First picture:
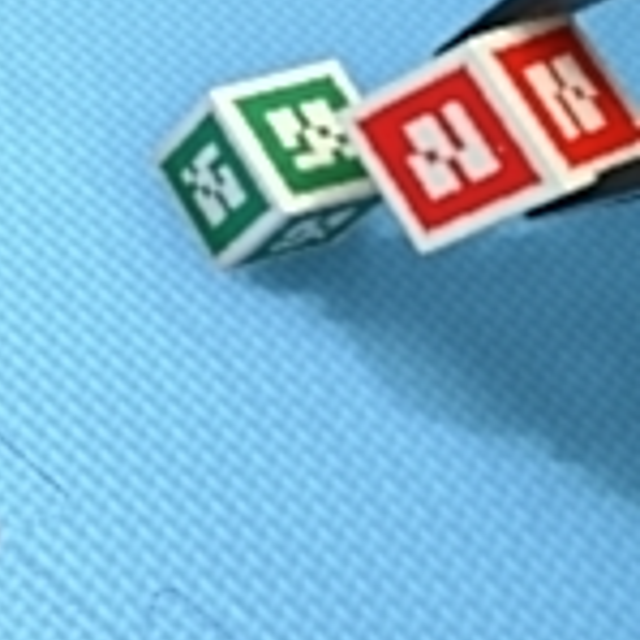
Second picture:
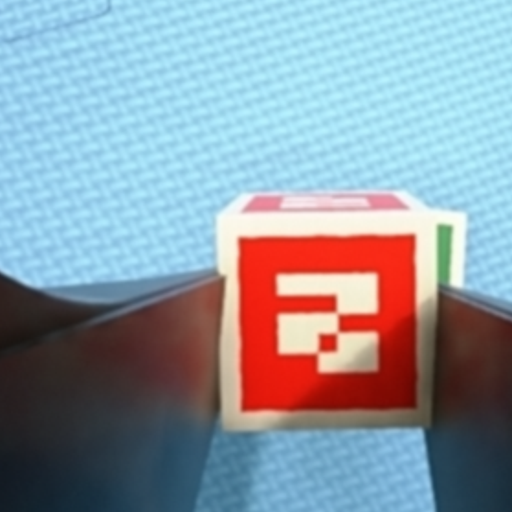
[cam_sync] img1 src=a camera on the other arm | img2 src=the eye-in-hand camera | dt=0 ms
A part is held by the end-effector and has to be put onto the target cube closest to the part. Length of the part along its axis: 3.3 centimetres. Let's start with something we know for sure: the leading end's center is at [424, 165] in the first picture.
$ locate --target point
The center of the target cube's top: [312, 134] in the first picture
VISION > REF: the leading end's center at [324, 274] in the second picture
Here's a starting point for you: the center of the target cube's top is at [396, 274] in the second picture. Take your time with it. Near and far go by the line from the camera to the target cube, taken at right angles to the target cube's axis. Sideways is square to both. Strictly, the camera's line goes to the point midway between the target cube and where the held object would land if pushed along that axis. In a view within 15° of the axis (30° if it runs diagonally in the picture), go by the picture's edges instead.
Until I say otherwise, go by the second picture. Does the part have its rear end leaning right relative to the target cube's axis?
No
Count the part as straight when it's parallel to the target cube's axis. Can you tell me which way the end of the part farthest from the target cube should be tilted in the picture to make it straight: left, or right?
Right
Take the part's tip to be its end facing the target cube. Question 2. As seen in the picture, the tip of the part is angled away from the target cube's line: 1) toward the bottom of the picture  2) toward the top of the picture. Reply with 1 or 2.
2
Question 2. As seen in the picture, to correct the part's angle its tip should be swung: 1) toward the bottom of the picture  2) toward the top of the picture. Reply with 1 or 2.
1
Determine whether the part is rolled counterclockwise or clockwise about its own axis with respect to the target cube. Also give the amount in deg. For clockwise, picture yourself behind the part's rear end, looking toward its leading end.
8° counterclockwise
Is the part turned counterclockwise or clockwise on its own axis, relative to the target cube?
Counterclockwise
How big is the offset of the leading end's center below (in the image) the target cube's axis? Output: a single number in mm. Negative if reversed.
0.1
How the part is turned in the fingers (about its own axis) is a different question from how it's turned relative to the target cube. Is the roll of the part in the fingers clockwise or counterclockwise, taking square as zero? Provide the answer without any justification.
Counterclockwise
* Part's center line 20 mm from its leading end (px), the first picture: [510, 124]
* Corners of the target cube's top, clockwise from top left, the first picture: [209, 90], [335, 59], [417, 179], [287, 213]
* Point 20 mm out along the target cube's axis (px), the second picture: [423, 274]
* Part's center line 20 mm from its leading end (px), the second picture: [326, 300]
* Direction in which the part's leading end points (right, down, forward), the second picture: [0.00, -0.06, 1.00]
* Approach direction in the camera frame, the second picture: [-0.16, 0.17, 0.97]
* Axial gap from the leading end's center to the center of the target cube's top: 20.0 mm
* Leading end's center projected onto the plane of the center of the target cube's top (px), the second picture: [309, 275]
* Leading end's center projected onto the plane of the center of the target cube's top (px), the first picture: [370, 209]
